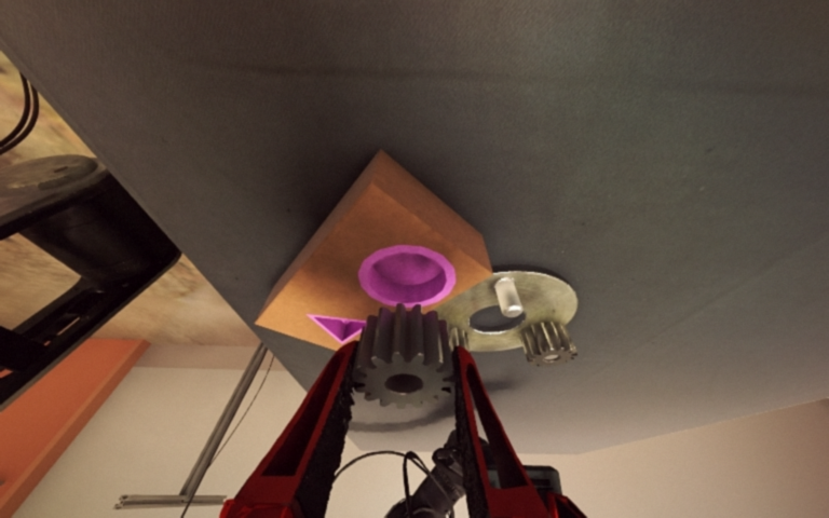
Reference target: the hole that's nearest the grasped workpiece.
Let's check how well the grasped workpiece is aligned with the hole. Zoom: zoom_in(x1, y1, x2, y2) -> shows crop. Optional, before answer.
zoom_in(310, 220, 510, 420)
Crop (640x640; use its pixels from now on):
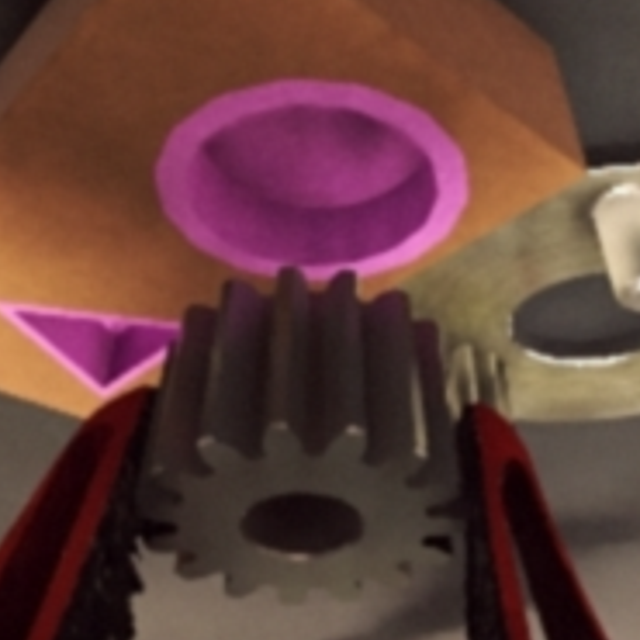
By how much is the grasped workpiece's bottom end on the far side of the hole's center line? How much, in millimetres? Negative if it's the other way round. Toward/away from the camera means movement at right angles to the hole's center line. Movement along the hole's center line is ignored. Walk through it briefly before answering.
Leading end at (307, 362), hole at (312, 194)
Gap along the axis ≈ 33.3 mm
Pushed straight in, it lands at (313, 194)
Its miss has a component of 0.6 px to the near side
Scale that way ≈ 3.47 px/mm
Offset = 0.6 / 3.47 = 0.2 mm
Answer: -0.2
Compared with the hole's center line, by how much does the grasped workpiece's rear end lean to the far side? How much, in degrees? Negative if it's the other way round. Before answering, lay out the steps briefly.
If it were straight, the grasped workpiece would be seen about 63° from end-on
It's seen about 51° from end-on
Its rear end leans 63 - 51 = 12° to the near side, so its leading end points to the far side
Answer: -12
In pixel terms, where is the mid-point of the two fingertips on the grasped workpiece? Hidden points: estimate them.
(309, 397)
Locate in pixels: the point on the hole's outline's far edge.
(309, 266)
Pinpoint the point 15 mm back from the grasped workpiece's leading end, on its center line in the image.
(304, 452)
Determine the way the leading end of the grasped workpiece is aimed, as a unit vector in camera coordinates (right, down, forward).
[-0.01, -0.56, 0.83]
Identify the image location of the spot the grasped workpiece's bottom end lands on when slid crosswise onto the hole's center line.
(305, 363)
